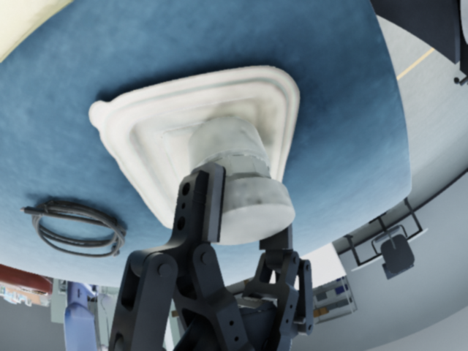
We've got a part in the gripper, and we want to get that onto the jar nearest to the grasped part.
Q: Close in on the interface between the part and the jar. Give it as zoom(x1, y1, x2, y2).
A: zoom(190, 130, 340, 280)
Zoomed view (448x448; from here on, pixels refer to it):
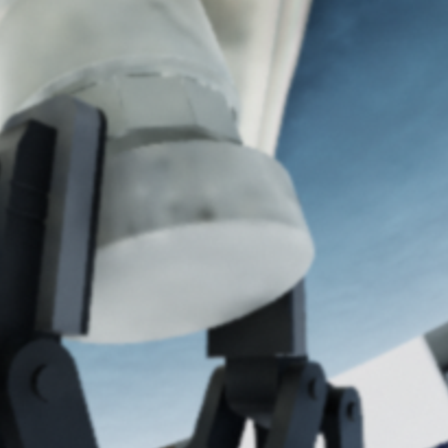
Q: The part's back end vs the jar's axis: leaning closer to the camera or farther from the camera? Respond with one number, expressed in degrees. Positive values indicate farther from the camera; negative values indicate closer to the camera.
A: 1
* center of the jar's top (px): [138, 200]
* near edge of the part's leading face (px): [139, 145]
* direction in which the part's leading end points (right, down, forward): [-0.18, -0.80, 0.57]
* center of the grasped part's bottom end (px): [157, 220]
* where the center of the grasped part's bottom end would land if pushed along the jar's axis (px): [151, 197]
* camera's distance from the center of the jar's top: 13.0 cm
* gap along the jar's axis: 5.2 mm
